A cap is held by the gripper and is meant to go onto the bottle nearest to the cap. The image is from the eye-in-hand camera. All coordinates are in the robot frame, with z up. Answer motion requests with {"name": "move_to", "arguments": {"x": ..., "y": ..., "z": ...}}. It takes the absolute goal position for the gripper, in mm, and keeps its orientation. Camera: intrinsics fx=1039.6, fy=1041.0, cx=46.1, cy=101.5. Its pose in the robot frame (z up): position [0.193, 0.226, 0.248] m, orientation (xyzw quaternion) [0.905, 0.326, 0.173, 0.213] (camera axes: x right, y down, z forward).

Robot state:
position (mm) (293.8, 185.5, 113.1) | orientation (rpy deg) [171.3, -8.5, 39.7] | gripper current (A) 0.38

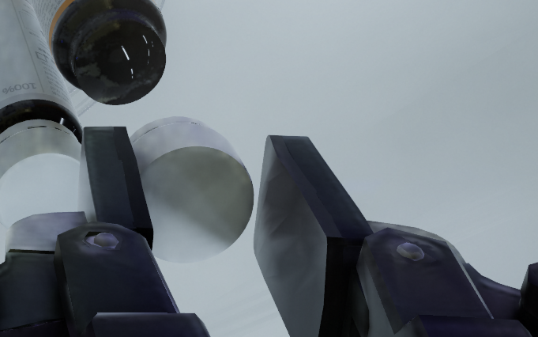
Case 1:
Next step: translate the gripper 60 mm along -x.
{"name": "move_to", "arguments": {"x": 233.8, "y": 185.5, "z": 113.1}}
